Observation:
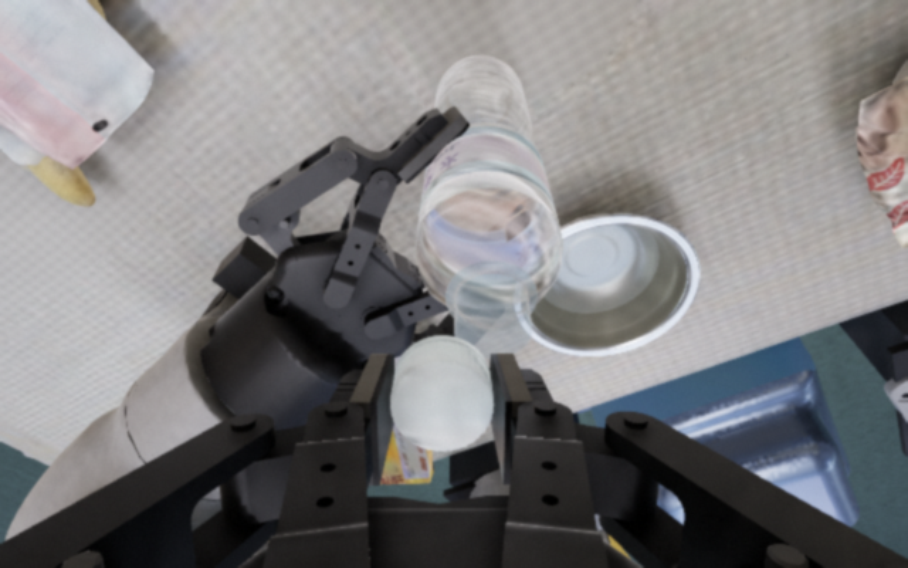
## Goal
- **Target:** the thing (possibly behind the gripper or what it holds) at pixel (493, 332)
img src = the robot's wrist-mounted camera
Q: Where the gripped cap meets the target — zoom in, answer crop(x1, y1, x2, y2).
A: crop(290, 210, 550, 470)
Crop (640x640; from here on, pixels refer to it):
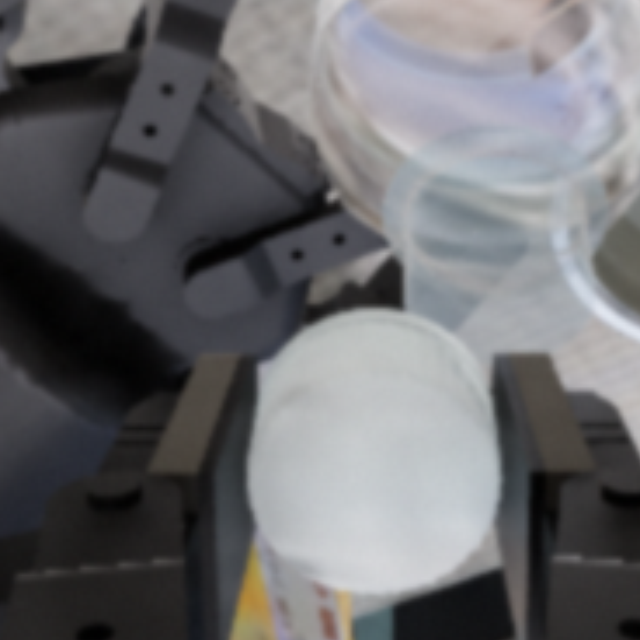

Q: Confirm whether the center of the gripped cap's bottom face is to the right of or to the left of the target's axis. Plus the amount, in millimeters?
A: Left, 16.3 mm

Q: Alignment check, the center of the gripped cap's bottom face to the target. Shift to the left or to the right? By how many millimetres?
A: Right, 16.3 mm

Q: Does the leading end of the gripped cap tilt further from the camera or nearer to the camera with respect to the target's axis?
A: Further

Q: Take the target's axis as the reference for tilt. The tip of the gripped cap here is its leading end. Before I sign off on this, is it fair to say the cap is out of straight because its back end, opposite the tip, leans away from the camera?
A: No

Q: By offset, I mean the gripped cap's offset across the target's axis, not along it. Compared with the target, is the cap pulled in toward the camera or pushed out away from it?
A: Pushed out

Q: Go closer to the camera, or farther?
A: Closer.

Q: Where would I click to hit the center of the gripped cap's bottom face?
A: (375, 420)

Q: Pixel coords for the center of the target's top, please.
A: (499, 301)

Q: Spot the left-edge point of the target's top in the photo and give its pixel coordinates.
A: (403, 301)

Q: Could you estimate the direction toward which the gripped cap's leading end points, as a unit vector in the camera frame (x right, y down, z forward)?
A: [0.00, -0.29, 0.96]

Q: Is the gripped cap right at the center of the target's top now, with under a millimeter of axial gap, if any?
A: No

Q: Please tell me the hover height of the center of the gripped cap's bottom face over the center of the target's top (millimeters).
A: 11.9 mm

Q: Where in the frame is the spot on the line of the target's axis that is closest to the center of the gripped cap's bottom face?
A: (504, 369)

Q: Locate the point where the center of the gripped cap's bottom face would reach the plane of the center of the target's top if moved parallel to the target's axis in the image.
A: (377, 351)
